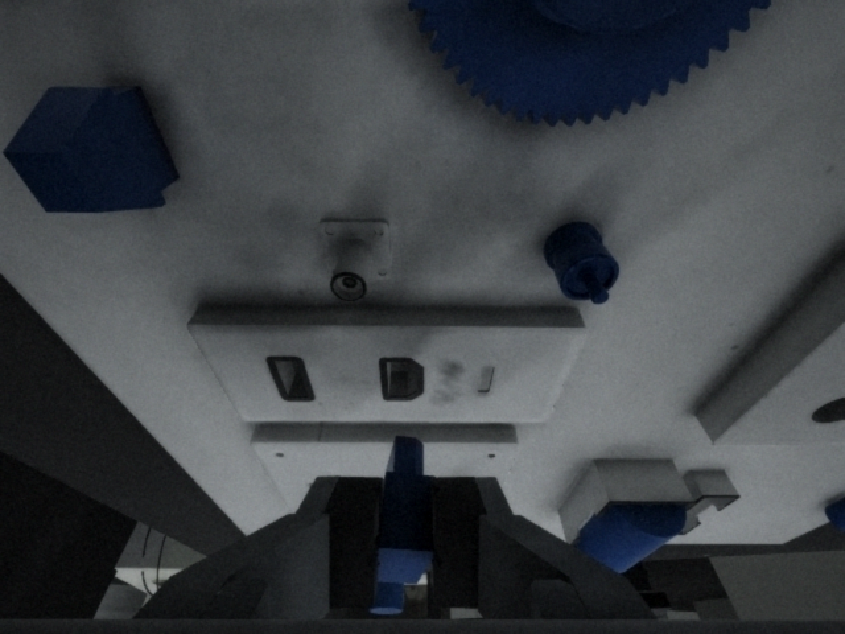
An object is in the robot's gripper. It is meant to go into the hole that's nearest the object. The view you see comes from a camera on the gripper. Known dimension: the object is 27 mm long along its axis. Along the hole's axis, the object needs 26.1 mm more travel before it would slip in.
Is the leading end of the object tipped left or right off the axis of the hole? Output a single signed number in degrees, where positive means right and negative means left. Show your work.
Leading end at [404, 454]
20 mm back along its center line: [401, 533]
If it were straight, that would be at [401, 535]
The difference has a component of 0.3 px left
At about 4.24 px/mm, that's 0.3 / 4.24 = 0.1 mm
Its tail end leans asin(0.1 / 20) = 0° that way
Answer: 0
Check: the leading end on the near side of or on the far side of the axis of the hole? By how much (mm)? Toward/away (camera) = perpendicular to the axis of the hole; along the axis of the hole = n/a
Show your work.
Leading end at [404, 454], hole at [402, 380]
Gap along the axis ≈ 26.1 mm
Pushed straight in, it lands at [407, 379]
Its miss has a component of 0.9 px to the near side
Scale that way ≈ 1.88 px/mm
Offset = 0.9 / 1.88 = 0.5 mm
Answer: Near side, 0.5 mm
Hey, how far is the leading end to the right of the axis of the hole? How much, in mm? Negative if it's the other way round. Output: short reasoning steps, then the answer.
Leading end at [404, 454], hole at [402, 380]
Gap along the axis ≈ 26.1 mm
Pushed straight in, it lands at [407, 379]
Its miss has a component of 5.2 px right
Scale that way ≈ 3.01 px/mm
Offset = 5.2 / 3.01 = 1.7 mm
Answer: 1.7
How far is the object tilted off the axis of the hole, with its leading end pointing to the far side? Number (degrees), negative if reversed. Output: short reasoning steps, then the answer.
Leading end at [404, 454]
20 mm back along its center line: [401, 533]
If it were straight, that would be at [401, 535]
The difference has a component of 1.7 px to the near side
At about 1.44 px/mm, that's 1.7 / 1.44 = 1.2 mm
Its tail end leans asin(1.2 / 20) = 3° that way, so its leading end points to the far side
Answer: 3
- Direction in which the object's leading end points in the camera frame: [0.00, -0.63, 0.78]
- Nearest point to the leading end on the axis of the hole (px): [398, 455]
